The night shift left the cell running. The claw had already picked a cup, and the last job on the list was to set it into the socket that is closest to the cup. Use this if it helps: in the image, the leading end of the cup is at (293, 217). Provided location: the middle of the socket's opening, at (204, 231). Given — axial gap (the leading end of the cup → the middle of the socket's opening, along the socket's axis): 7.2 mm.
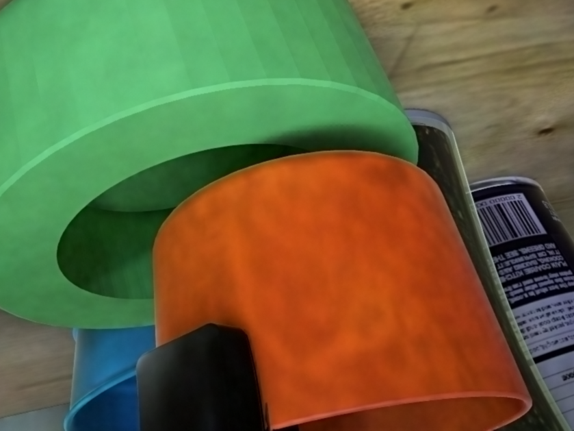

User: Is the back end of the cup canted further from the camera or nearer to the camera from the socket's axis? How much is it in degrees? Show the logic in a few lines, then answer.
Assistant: Leading end at (293, 217)
30 mm back along its center line: (322, 344)
If it were straight, that would be at (338, 339)
The difference has a component of 0.8 px further from the camera
At about 1.38 px/mm, that's 0.8 / 1.38 = 0.6 mm
Its back end leans asin(0.6 / 30) = 1° that way, so its leading end points nearer to the camera
=> further, 1°

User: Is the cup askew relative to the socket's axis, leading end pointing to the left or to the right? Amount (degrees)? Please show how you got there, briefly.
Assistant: Leading end at (293, 217)
30 mm back along its center line: (322, 344)
If it were straight, that would be at (338, 339)
The difference has a component of 17.1 px to the left
At about 4.77 px/mm, that's 17.1 / 4.77 = 3.6 mm
Its back end leans asin(3.6 / 30) = 7° that way, so its leading end points to the right
=> right, 7°

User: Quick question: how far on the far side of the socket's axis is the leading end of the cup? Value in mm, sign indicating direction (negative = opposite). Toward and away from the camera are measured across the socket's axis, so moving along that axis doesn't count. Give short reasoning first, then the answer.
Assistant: Leading end at (293, 217), socket at (204, 231)
Gap along the axis ≈ 7.2 mm
Pushed straight in, it lands at (283, 191)
Its miss has a component of 13.3 px nearer to the camera
Scale that way ≈ 1.92 px/mm
Offset = 13.3 / 1.92 = 6.9 mm
=> -6.9

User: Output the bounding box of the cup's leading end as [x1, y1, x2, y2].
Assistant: [159, 144, 426, 272]

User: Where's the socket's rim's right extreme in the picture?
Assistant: (342, 185)

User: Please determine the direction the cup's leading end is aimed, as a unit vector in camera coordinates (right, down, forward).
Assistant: [-0.16, -0.86, 0.49]
